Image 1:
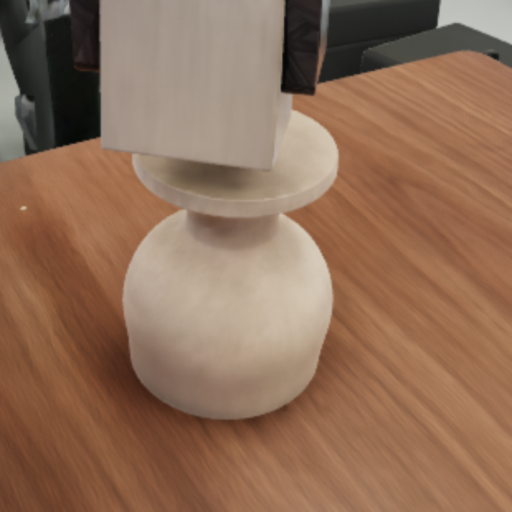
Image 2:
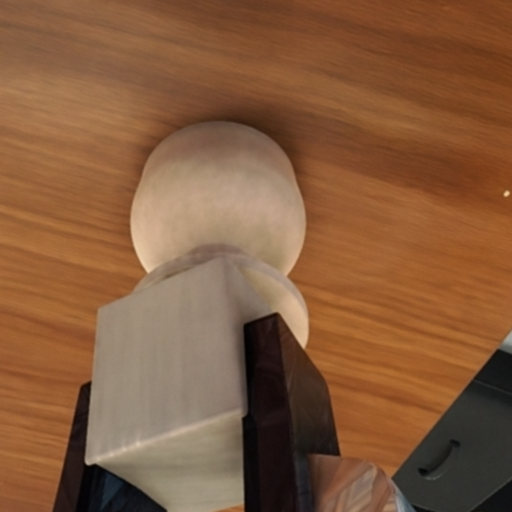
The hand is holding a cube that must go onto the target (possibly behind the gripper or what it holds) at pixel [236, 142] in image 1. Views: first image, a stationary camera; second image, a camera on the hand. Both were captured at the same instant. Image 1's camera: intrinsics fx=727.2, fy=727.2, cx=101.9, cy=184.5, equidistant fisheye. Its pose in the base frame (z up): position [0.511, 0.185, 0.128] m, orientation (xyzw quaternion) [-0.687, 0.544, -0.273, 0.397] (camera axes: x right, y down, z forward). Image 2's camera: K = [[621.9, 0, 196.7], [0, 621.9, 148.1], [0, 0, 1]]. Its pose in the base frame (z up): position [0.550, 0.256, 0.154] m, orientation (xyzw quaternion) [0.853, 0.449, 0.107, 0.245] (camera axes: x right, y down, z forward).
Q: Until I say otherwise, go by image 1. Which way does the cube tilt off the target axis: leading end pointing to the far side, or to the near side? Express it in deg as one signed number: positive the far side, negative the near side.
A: -9
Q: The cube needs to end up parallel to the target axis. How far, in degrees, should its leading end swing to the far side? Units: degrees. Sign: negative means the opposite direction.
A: 9
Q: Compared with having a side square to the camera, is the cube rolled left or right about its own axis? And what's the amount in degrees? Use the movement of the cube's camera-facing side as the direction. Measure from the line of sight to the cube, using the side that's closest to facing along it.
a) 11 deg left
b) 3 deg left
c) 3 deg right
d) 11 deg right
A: a
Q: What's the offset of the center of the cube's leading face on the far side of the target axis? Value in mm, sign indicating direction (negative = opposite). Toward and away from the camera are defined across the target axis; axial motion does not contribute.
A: -12.8
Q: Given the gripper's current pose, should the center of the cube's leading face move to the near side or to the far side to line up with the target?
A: Far side
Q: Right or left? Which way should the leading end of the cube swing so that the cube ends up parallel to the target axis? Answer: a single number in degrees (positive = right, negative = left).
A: 2
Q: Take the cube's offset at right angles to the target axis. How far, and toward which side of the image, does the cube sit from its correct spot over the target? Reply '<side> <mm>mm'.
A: left 6.2mm
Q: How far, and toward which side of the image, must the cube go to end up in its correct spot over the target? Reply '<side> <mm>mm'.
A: right 6.2mm
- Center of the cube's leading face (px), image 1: (203, 133)
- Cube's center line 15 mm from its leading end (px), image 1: (207, 50)
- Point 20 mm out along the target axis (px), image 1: (239, 48)
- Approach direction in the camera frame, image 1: [0.06, 0.84, 0.54]
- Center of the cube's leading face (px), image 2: (197, 319)
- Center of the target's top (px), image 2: (215, 334)
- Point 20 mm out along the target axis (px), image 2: (214, 413)
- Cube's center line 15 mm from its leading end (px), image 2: (200, 389)
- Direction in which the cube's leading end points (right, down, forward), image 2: [-0.04, -0.63, 0.78]
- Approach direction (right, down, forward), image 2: [0.04, -0.51, 0.86]
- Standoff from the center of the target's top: 8.9 mm
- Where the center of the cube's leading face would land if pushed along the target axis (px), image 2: (198, 287)
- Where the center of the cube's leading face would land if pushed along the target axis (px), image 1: (202, 175)
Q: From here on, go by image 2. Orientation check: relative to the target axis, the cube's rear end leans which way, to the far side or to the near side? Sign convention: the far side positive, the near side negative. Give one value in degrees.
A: 8
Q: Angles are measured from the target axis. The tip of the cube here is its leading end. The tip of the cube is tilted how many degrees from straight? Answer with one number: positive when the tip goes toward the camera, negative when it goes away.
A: +8°
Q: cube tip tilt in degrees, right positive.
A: -4
